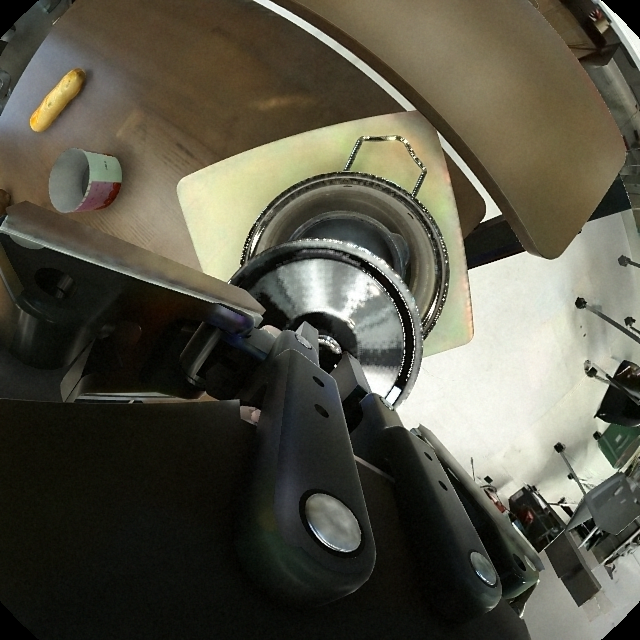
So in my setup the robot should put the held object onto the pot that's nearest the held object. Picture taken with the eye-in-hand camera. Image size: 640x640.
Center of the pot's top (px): [348, 282]
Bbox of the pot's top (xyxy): [239, 170, 449, 378]
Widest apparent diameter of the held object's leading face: 187 px
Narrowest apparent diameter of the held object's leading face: 182 px
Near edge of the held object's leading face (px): [298, 254]
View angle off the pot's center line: 15 degrees
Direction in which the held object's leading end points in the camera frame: [-0.09, -0.12, 0.99]
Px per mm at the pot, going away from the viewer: 2.1

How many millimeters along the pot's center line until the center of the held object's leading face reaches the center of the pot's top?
Can't tell exactly from nearly end-on: about 1 to 15 mm. A side view would settle it.
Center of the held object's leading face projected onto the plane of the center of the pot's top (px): [317, 338]

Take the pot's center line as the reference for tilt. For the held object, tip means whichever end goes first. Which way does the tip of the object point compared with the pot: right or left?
Left

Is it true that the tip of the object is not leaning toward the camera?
Yes

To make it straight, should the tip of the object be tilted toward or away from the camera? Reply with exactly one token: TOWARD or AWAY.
TOWARD

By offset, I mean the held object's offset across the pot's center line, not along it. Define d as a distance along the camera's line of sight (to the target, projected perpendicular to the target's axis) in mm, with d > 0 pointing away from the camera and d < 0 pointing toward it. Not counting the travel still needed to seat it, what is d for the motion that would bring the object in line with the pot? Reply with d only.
-25.1
